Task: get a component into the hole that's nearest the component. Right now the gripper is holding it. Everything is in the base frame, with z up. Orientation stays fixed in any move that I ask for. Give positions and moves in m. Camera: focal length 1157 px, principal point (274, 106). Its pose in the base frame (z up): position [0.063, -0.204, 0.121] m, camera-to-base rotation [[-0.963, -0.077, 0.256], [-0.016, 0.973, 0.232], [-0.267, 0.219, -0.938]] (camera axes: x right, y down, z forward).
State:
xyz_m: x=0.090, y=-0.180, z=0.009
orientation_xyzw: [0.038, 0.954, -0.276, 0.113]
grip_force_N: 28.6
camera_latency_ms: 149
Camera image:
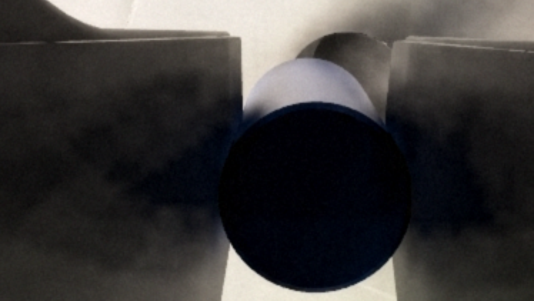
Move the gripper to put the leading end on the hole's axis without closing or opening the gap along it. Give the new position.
x=0.086, y=-0.182, z=0.009
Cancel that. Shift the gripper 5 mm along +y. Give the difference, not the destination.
x=0.000, y=0.005, z=0.000
